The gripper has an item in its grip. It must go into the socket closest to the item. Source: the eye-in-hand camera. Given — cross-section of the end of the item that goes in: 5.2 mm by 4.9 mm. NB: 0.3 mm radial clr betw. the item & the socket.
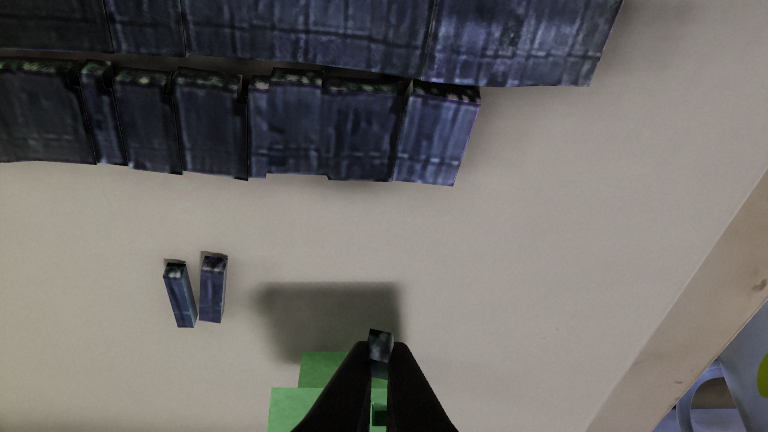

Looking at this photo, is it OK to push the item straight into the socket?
Not yet. Tilt the item's tail end 5° up in the image, pivoting on its leading end. Roll it 11° counterclockwise, as seen from its tail end. Shift the item 0.8 mm left and 4.0 mm down in the image. Then guide it straight in.
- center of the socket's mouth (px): (383, 414)
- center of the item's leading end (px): (380, 366)
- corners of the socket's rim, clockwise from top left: (372, 402), (395, 403), (395, 426), (371, 426)
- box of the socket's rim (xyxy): [371, 402, 395, 426]
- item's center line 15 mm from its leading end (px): (374, 352)
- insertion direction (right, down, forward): [0.04, 0.47, 0.88]
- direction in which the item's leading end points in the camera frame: [0.06, 0.39, 0.92]
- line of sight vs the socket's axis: 10°
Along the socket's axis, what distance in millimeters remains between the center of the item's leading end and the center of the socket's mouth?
Can't tell exactly from nearly end-on: about 27 to 43 mm. A look from the side would settle it.
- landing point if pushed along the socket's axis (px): (386, 398)
